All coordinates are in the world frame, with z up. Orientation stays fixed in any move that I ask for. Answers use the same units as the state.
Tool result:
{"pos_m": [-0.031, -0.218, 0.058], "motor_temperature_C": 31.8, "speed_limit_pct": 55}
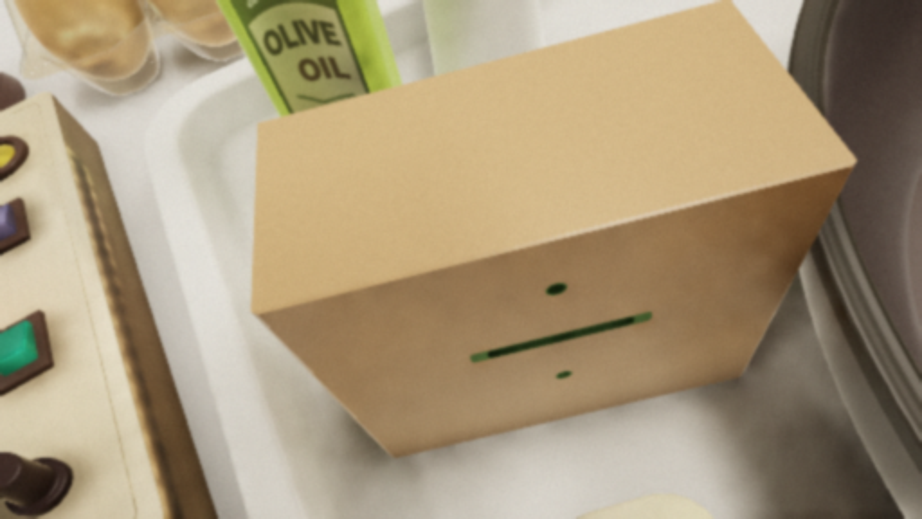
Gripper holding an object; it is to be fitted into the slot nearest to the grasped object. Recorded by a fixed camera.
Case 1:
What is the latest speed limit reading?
55%
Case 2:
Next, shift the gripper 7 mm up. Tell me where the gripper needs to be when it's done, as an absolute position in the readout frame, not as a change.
[-0.031, -0.218, 0.065]
